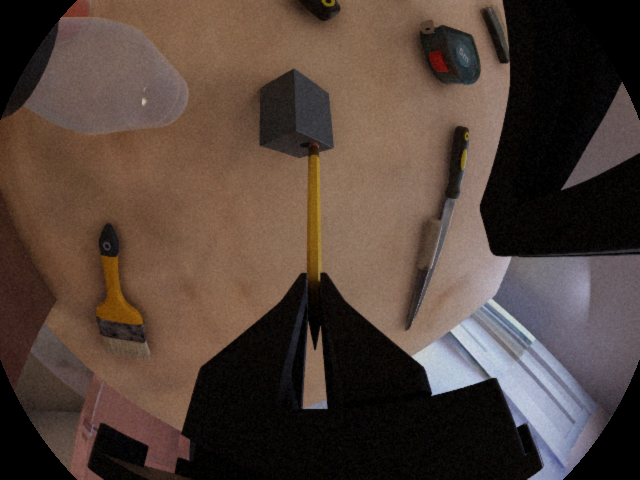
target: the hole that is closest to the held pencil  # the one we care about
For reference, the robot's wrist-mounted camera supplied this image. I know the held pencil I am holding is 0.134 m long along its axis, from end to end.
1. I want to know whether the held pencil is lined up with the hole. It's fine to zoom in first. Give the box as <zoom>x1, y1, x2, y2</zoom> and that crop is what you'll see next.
<zoom>260, 100, 360, 200</zoom>
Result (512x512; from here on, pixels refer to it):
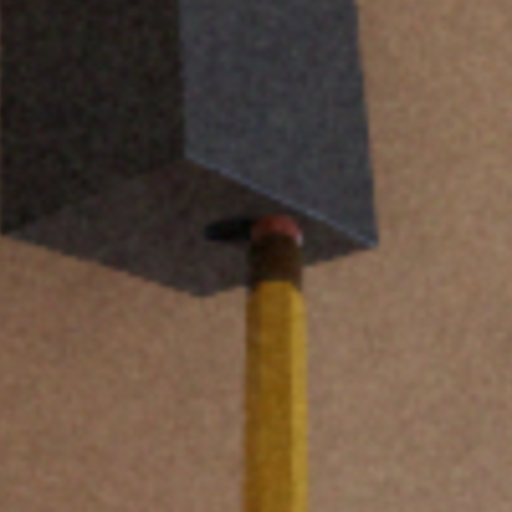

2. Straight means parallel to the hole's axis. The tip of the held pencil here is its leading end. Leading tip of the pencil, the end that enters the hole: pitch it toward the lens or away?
Toward the lens

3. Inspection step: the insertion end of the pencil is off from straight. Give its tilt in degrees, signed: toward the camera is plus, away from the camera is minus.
-27°
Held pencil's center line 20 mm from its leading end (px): [275, 331]
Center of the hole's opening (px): [237, 230]
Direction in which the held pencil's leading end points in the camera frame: [-0.02, -0.91, 0.42]
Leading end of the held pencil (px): [275, 231]
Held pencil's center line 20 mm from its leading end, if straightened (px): [284, 363]

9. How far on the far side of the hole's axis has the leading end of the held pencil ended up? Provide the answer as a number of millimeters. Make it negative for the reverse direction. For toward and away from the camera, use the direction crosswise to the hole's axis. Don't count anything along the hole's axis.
-9.3

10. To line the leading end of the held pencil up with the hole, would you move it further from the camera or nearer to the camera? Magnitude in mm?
Further, 9.3 mm
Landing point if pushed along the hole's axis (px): [273, 204]

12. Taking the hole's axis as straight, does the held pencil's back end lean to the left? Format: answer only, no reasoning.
Yes

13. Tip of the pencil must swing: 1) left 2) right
1

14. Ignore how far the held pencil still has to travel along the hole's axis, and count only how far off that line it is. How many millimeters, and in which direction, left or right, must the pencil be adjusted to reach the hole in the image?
5.6 mm, left

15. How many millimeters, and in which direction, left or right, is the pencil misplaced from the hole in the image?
5.6 mm, right
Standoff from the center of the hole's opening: 4.2 mm
